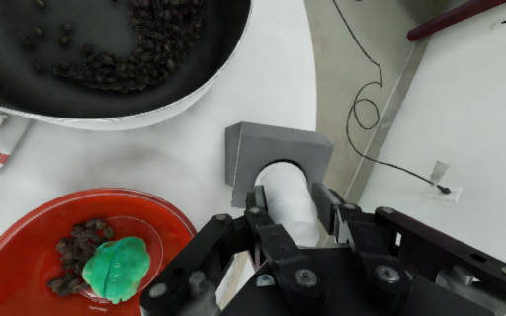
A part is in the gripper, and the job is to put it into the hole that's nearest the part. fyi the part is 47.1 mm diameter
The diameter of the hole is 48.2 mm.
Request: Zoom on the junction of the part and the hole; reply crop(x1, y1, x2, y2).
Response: crop(220, 100, 390, 270)
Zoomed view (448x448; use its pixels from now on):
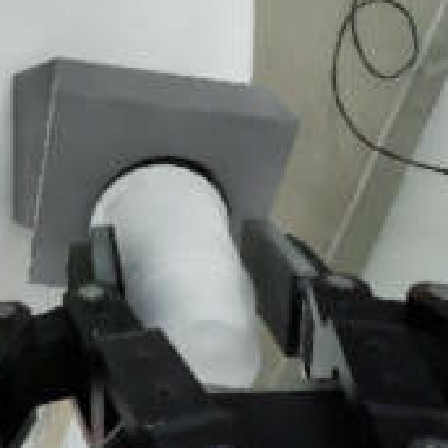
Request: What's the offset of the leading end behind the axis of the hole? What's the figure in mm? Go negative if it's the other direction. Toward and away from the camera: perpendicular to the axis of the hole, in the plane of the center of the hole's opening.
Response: 1.2
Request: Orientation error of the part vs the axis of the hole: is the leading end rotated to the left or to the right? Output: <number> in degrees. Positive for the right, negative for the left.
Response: -1.3
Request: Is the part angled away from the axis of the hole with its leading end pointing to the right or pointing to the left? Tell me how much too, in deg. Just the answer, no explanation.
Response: left, 1.3 deg
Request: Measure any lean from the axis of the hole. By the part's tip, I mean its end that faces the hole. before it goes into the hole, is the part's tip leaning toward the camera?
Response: no
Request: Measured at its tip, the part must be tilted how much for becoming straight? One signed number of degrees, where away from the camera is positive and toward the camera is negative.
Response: -3.6°
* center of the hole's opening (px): (162, 219)
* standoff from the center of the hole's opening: 2.6 mm
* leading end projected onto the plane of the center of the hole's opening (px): (157, 223)
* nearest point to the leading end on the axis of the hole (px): (163, 223)
